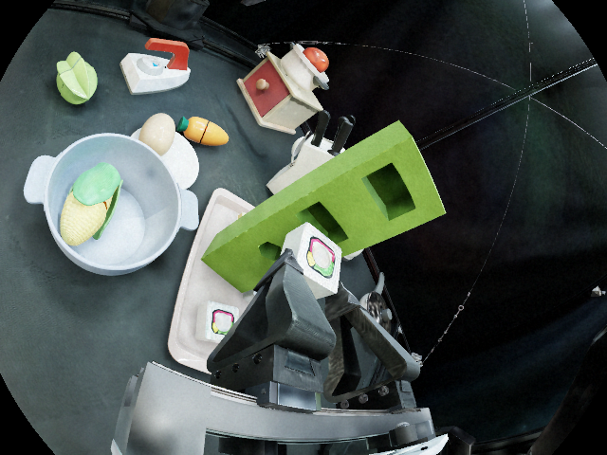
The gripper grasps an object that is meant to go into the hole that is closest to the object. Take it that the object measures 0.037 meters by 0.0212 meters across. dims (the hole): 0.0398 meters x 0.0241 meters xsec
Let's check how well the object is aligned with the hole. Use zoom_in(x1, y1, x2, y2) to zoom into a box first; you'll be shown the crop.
zoom_in(250, 210, 380, 340)
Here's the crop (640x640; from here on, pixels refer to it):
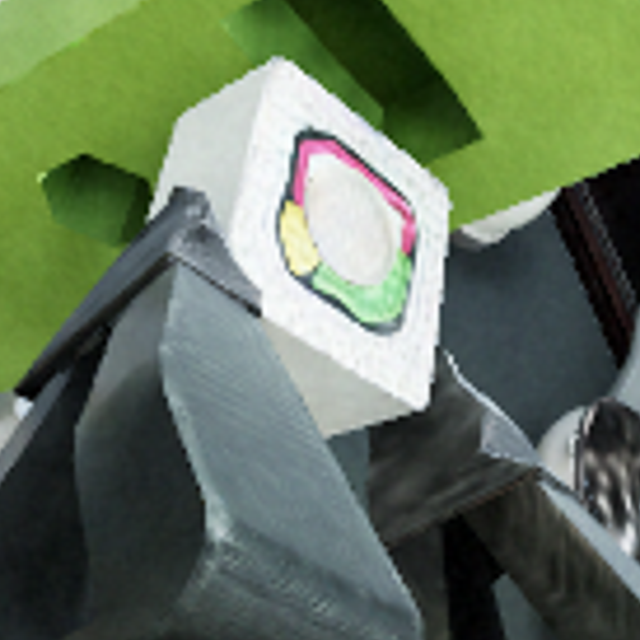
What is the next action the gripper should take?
Tilt the object's back end 8 degrees toward the viewer, pivoting on its leading end. Roll it 7 degrees clockwise, as seen from its back end. Move the object 3 mm to the right and 3 mm toward the viewer. Then guide it straight in.
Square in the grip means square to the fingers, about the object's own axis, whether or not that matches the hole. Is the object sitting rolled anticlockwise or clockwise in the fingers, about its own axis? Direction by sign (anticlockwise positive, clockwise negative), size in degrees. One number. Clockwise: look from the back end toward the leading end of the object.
1
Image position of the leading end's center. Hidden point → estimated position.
[318, 149]
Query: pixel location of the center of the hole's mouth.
[355, 80]
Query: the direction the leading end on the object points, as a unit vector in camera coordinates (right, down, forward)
[0.18, -0.73, 0.66]
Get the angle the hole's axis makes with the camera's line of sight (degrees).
40 degrees
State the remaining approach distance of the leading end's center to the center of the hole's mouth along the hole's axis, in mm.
13 mm
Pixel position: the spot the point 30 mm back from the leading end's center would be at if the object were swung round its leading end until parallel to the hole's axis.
[284, 308]
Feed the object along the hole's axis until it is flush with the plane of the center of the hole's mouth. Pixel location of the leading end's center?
[331, 90]
